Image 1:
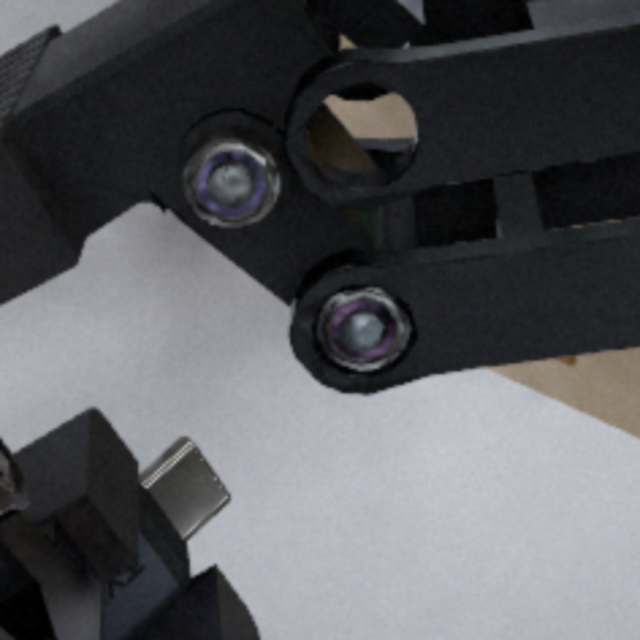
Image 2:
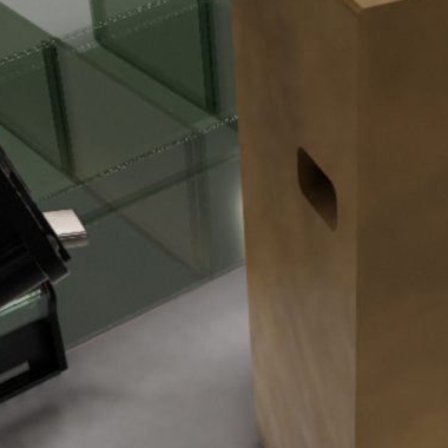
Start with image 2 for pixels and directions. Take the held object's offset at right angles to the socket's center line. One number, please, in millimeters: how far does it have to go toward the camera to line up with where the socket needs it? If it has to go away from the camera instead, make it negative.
+4 mm
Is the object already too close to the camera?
No
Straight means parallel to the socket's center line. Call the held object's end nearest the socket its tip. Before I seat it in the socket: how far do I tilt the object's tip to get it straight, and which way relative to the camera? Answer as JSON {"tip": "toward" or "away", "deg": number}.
{"tip": "toward", "deg": 9}
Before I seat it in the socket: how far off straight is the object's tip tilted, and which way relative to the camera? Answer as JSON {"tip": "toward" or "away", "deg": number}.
{"tip": "away", "deg": 9}
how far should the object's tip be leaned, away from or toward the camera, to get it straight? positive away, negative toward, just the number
-9°
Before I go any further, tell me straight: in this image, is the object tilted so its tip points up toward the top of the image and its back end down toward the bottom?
No
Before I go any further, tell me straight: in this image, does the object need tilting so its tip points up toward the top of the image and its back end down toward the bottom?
Yes
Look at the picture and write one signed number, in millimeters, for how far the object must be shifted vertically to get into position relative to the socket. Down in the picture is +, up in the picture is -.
+3 mm
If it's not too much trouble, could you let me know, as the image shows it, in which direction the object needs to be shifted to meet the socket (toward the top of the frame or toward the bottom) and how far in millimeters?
Toward the bottom of the frame, 3 mm
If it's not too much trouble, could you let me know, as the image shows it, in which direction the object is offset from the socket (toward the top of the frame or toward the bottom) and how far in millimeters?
Toward the top of the frame, 3 mm
